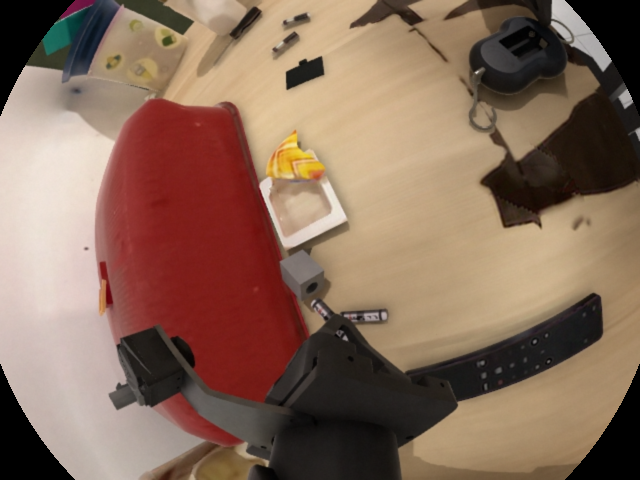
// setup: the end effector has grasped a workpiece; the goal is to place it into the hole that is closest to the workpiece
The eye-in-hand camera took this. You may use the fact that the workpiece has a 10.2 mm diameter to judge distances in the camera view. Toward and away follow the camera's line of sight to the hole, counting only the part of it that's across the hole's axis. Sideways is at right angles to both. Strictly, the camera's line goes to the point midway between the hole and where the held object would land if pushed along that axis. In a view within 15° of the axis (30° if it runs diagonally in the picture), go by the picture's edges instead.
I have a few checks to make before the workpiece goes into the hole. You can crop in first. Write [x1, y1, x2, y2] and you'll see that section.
[260, 250, 360, 350]
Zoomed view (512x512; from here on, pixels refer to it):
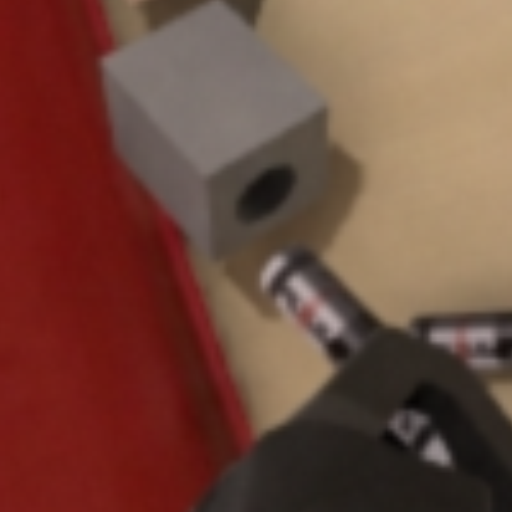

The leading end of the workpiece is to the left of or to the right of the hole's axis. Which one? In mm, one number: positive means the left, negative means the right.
5.9

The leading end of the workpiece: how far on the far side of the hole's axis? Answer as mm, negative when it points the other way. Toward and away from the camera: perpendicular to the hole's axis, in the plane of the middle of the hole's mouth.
2.4

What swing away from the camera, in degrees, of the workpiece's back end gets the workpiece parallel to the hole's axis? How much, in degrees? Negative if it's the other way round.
0
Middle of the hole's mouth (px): (266, 194)
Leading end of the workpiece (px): (279, 261)
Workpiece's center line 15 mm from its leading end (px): (338, 323)
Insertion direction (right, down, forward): [-0.62, -0.53, 0.58]
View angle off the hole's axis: 61°
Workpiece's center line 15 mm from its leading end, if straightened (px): (338, 323)
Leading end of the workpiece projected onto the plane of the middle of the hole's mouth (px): (245, 223)
